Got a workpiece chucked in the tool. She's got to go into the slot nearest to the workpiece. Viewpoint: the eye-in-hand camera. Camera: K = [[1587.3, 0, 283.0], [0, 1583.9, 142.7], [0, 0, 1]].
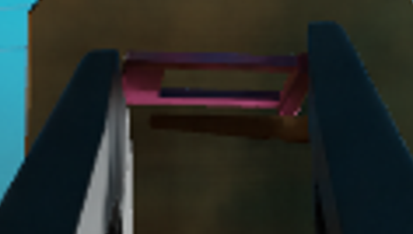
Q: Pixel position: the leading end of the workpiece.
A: [207, 105]
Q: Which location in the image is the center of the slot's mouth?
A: [237, 128]
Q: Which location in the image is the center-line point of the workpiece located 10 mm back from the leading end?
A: [219, 72]
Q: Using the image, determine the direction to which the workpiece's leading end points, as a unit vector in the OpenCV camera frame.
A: [-0.17, 0.31, 0.94]
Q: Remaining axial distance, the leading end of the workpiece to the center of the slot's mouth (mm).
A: 11.1 mm
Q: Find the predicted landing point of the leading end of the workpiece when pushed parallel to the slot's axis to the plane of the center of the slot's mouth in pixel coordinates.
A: [195, 138]
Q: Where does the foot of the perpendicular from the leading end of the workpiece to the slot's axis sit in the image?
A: [250, 96]
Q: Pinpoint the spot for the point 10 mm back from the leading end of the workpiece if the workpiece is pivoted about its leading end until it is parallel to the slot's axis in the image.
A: [218, 73]
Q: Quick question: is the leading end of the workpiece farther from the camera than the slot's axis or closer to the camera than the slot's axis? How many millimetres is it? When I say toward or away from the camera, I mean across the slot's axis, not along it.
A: closer, 2.7 mm
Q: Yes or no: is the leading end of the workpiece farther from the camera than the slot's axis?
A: no
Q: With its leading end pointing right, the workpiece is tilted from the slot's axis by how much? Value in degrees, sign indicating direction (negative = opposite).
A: 0
